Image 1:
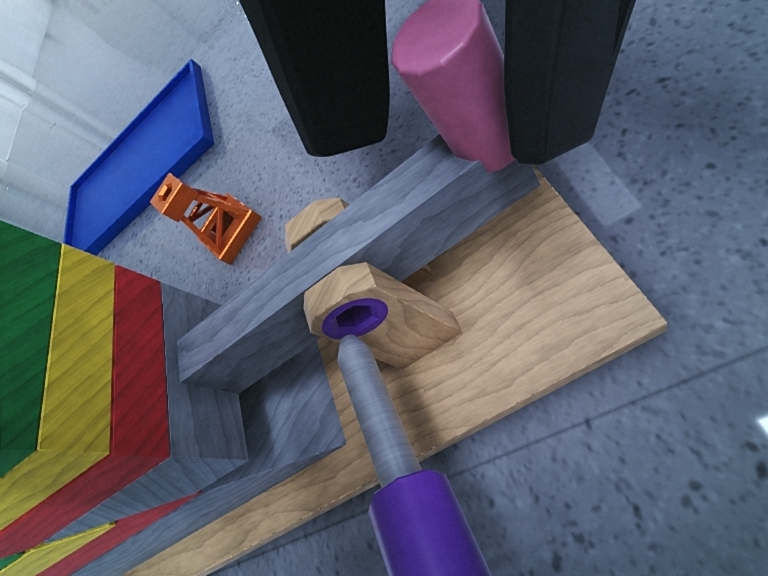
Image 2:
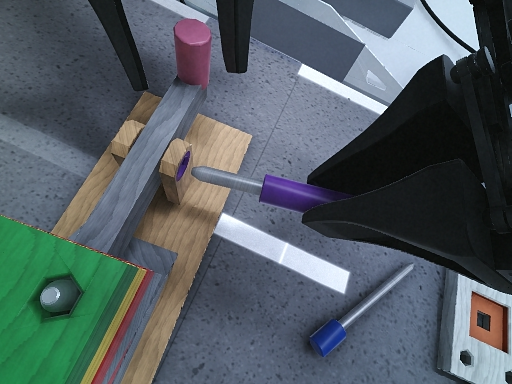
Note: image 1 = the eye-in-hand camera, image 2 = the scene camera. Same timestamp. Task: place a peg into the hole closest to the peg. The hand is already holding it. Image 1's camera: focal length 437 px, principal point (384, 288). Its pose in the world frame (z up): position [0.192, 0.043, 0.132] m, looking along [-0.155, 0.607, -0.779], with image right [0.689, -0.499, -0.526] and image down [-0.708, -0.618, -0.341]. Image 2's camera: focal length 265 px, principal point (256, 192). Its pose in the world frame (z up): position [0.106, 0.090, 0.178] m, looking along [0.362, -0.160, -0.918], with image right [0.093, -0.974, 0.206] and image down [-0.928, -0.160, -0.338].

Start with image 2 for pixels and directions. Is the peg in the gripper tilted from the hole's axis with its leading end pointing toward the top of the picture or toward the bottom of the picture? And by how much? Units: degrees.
Down, 8.1°
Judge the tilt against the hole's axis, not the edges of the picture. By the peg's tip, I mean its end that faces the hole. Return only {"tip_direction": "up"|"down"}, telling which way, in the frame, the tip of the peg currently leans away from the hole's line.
{"tip_direction": "down"}
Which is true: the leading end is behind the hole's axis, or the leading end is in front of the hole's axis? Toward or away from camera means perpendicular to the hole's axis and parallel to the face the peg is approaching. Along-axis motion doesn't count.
In front
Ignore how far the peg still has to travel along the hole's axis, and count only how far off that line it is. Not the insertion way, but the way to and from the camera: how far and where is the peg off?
3.9 mm too close to the camera
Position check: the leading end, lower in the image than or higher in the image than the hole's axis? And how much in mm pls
Lower, 0.6 mm
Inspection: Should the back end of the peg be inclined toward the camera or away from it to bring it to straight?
The back end should be inclined 4.1° away from the camera.
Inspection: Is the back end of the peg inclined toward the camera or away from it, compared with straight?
The back end is inclined 4.1° toward the camera.
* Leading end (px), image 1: (348, 339)
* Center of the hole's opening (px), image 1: (355, 318)
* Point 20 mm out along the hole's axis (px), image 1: (381, 391)
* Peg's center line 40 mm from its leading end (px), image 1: (414, 510)
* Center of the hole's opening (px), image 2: (182, 166)
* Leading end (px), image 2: (192, 171)
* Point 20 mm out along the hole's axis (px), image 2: (219, 180)
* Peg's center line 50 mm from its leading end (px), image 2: (288, 194)
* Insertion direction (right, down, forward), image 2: [-0.92, -0.37, -0.07]
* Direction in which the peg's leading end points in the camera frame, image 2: [-0.97, -0.24, 0.00]
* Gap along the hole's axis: 6.0 mm
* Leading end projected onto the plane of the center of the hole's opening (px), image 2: (180, 166)
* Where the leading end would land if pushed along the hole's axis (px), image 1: (341, 319)
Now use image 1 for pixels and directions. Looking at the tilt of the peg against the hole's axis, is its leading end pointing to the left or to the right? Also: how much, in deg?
Left, 2.1°
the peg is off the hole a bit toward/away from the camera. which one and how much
toward, 2.1 mm
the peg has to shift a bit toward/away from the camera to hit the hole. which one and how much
away, 2.1 mm
